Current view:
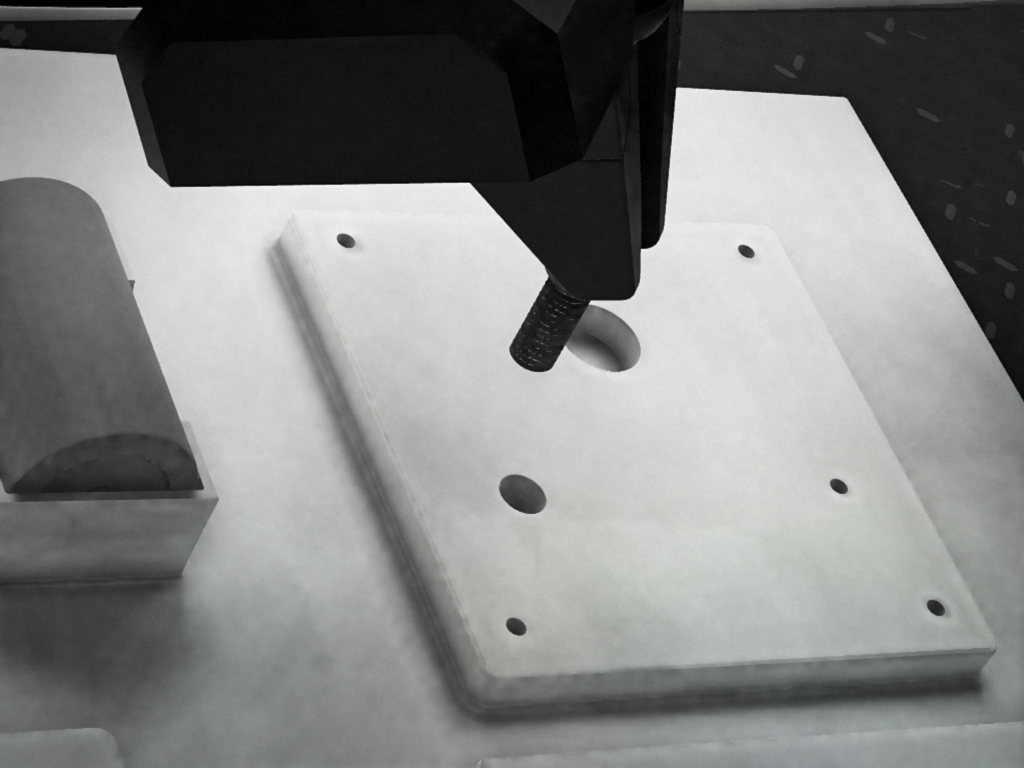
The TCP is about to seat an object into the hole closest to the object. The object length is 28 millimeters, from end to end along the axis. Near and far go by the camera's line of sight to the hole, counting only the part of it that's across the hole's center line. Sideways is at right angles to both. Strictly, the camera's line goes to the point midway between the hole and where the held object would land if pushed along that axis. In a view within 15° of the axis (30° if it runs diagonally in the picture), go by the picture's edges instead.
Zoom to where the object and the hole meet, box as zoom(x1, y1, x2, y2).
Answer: zoom(260, 190, 600, 530)
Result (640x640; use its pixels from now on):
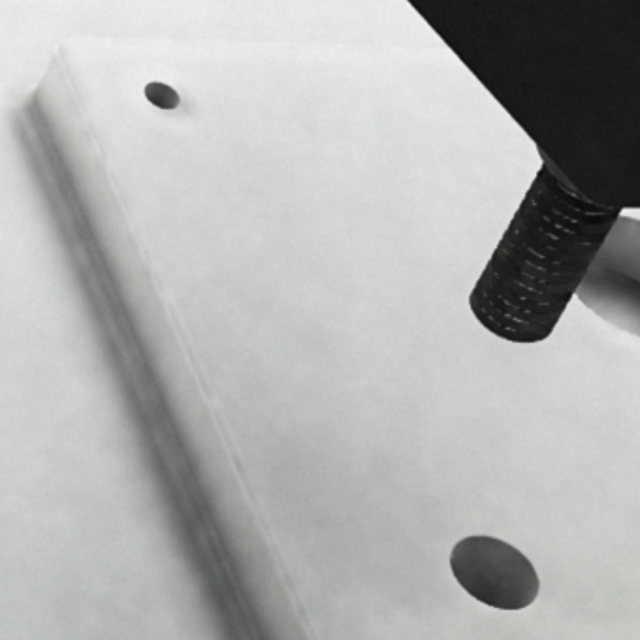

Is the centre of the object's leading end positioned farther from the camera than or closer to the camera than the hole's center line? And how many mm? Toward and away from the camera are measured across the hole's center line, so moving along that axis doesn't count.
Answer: Closer, 4.2 mm

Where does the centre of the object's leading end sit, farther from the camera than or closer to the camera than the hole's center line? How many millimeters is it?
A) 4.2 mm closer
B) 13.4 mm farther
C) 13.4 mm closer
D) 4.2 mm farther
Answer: A

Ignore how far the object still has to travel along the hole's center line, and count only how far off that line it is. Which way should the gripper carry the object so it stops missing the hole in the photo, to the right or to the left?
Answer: It should carry it to the right.
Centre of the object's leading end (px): [510, 313]
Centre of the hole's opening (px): [495, 572]
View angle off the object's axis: 51.0 degrees
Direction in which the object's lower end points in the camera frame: [-0.38, 0.67, 0.64]
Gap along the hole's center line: 31.3 mm
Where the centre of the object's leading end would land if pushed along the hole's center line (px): [379, 538]
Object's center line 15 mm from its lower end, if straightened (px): [576, 199]
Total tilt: 0.6 degrees
